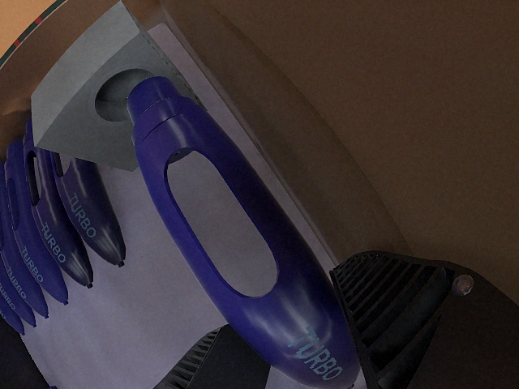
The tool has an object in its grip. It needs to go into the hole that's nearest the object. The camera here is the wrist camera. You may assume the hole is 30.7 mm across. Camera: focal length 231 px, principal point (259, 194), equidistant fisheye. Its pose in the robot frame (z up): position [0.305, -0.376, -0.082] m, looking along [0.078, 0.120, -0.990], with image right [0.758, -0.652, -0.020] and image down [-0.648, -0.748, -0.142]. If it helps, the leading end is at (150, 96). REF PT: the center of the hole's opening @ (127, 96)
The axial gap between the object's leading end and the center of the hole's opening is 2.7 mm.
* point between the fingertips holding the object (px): (296, 313)
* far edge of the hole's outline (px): (137, 115)
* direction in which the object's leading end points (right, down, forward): [-0.56, -0.81, 0.15]
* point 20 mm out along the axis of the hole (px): (141, 127)
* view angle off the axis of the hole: 45 degrees
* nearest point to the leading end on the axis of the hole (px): (128, 100)
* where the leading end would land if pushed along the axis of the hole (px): (148, 92)
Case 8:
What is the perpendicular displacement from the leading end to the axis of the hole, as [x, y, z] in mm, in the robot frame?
[-8.5, 1.0, 6.5]
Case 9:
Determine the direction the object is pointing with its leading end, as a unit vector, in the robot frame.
[0.11, 0.99, -0.02]
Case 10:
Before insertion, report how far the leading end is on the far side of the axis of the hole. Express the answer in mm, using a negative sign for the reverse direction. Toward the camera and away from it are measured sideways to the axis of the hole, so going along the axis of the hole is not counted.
4.7
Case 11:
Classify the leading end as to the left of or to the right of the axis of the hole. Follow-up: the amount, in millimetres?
right, 9.7 mm
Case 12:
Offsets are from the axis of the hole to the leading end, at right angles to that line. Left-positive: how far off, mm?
-9.7 mm
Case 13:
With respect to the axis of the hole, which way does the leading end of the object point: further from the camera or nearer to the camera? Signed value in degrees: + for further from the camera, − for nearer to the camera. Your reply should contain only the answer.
1
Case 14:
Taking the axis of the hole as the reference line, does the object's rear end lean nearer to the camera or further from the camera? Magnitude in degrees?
nearer, 1 degree
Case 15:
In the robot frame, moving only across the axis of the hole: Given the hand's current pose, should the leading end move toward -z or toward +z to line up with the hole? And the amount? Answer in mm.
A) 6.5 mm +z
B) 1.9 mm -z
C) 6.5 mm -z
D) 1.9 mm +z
A
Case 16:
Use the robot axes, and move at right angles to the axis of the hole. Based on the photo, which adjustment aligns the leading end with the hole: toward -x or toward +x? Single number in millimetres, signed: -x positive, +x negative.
8.5
